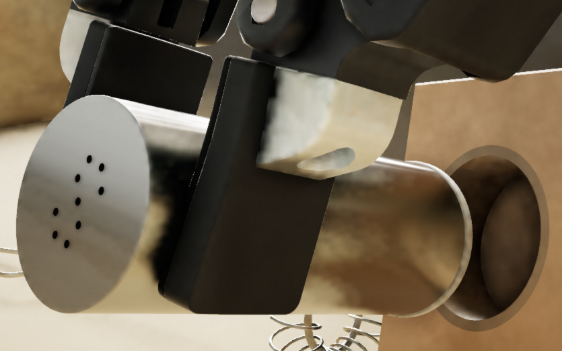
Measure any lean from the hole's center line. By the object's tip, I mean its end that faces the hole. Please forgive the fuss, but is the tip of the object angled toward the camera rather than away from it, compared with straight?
No
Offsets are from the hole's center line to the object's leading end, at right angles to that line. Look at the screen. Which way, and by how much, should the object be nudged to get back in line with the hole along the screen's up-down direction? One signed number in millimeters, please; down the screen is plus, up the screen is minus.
-2.9 mm
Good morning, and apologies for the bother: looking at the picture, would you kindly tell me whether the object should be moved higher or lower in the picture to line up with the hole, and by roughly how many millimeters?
Higher, by 2.9 mm
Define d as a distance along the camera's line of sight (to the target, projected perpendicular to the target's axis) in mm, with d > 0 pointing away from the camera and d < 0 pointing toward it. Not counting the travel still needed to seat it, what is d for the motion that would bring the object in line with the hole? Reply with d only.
-13.3
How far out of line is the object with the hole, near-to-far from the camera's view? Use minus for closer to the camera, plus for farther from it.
+13.3 mm
